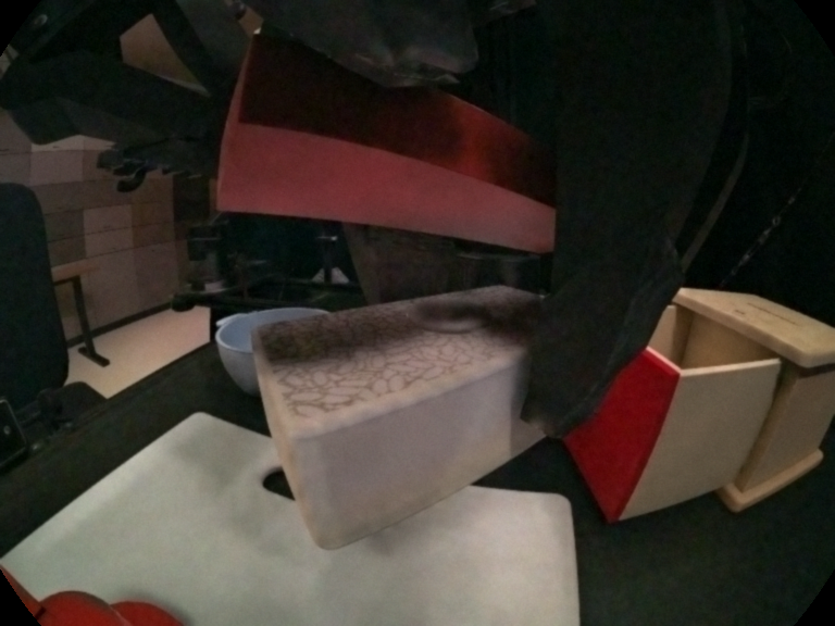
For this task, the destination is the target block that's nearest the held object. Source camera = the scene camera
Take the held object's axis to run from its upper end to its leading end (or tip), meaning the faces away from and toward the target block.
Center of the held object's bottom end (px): (470, 217)

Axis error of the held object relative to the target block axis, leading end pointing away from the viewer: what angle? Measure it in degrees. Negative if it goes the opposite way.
-17

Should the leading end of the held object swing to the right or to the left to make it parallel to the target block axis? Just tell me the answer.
Left

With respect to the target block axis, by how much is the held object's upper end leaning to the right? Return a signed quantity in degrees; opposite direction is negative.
-4
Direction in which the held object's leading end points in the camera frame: [0.02, 1.00, -0.01]
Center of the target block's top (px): (450, 307)

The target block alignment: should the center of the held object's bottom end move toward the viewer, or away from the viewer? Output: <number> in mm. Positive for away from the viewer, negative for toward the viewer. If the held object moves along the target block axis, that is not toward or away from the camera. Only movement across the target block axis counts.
+4.9

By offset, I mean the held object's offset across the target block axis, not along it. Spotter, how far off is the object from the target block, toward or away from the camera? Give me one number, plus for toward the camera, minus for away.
+4.9 mm
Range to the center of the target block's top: 6.3 cm
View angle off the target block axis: 74 degrees
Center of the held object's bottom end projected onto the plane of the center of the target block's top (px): (465, 316)
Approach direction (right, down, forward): [-0.02, 0.96, 0.29]
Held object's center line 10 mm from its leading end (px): (467, 162)
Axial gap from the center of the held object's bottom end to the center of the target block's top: 16.9 mm
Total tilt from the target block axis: 18 degrees
